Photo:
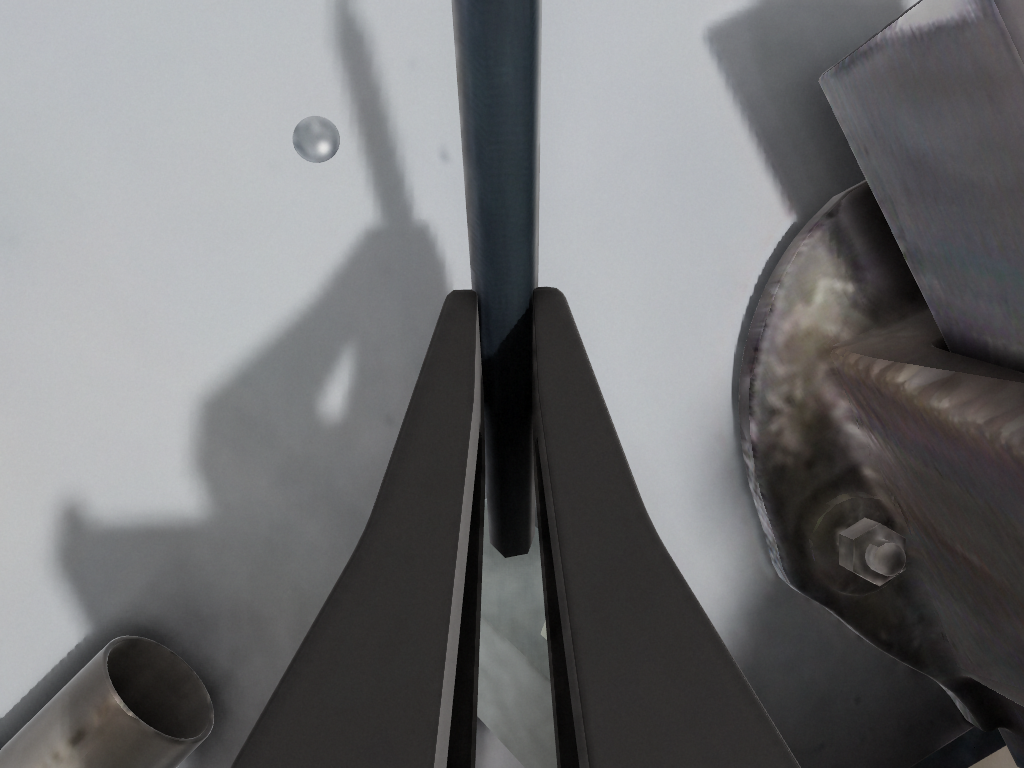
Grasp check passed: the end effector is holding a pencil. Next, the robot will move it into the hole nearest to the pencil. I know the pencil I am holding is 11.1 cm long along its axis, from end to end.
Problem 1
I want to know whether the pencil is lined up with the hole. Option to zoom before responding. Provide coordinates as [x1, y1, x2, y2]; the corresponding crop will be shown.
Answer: [290, 338, 720, 768]
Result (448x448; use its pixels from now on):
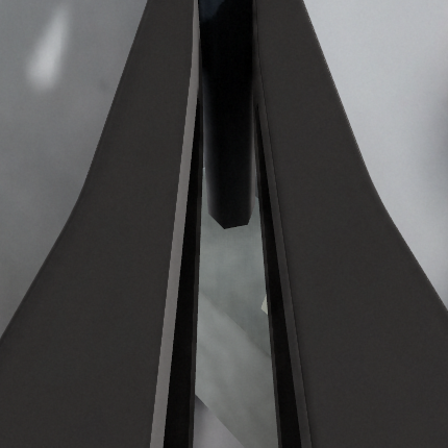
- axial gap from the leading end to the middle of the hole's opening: 9 mm

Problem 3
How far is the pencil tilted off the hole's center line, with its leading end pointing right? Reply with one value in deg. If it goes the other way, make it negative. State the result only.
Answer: -1.0

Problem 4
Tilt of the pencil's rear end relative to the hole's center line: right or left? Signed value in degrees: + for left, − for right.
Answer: -1.0
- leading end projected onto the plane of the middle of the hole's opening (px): (233, 247)
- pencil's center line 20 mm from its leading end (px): (229, 135)

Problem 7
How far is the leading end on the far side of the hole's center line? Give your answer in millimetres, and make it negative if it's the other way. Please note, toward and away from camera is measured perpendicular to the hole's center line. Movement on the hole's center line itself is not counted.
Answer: 11

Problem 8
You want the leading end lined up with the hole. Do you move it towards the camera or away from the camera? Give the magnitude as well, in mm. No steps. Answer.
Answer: 11 mm towards
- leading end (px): (231, 209)

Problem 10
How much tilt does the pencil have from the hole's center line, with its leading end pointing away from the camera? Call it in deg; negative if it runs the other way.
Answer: 13.0

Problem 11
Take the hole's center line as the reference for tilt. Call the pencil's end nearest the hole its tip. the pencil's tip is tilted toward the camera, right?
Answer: no
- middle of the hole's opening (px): (288, 303)
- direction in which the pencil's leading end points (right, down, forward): [0.02, 0.67, 0.74]
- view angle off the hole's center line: 37.3°
